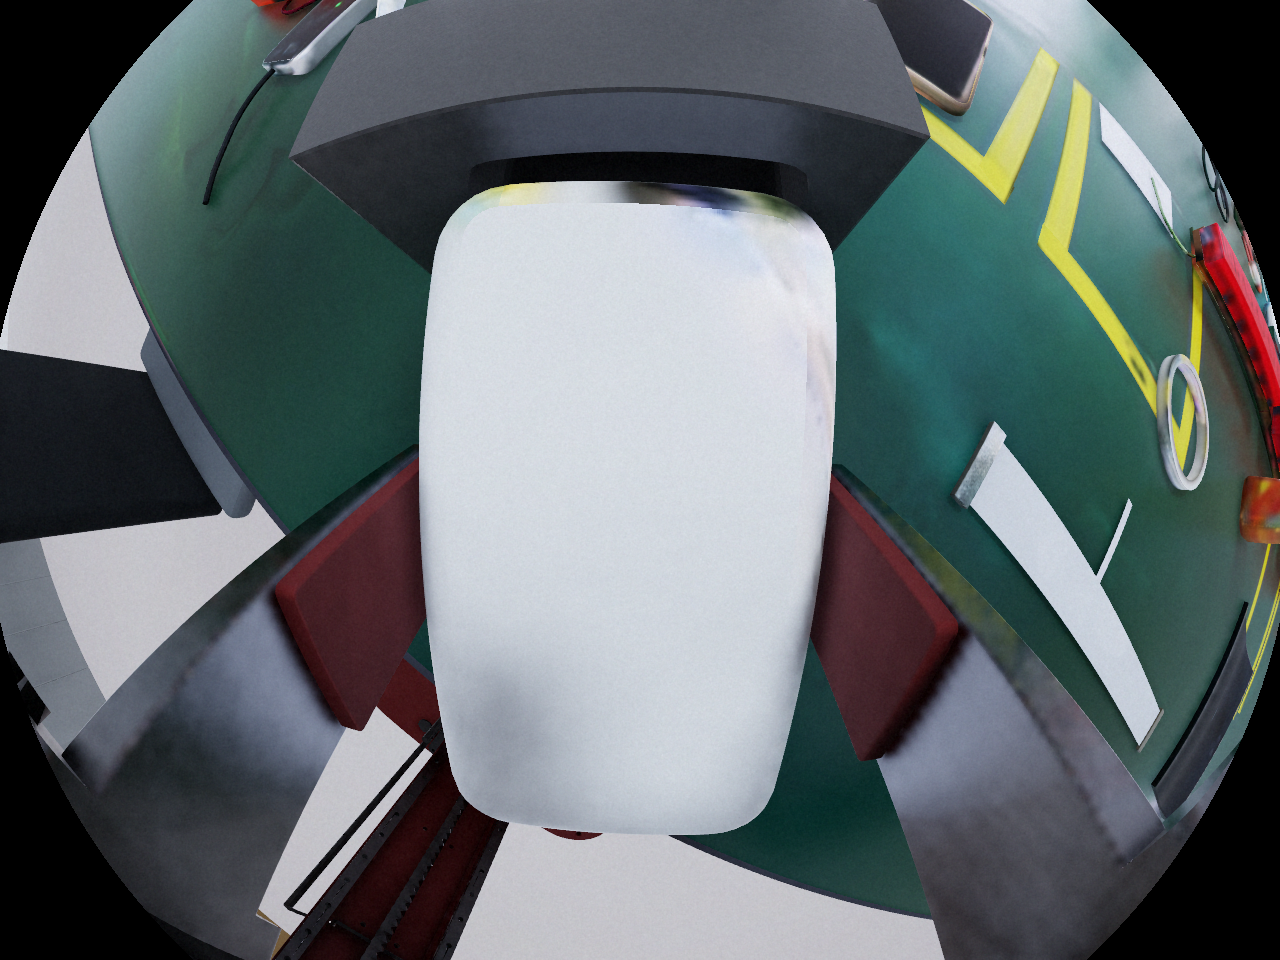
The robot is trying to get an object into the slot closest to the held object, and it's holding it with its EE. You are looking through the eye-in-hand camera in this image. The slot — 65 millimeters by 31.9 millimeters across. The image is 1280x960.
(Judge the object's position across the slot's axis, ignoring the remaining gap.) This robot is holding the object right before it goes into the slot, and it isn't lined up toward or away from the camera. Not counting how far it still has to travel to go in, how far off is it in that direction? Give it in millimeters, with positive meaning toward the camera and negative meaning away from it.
+8.4 mm

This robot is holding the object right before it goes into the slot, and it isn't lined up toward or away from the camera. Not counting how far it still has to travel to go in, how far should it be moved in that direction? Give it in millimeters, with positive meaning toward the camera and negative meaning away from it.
-8.4 mm

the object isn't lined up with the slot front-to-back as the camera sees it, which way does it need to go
back, away from the camera

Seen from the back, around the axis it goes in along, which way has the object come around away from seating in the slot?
Clockwise

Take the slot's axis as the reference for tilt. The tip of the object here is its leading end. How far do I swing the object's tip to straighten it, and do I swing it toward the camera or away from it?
4°, away from the camera

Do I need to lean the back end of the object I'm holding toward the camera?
Yes.

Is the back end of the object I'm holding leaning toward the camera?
No.
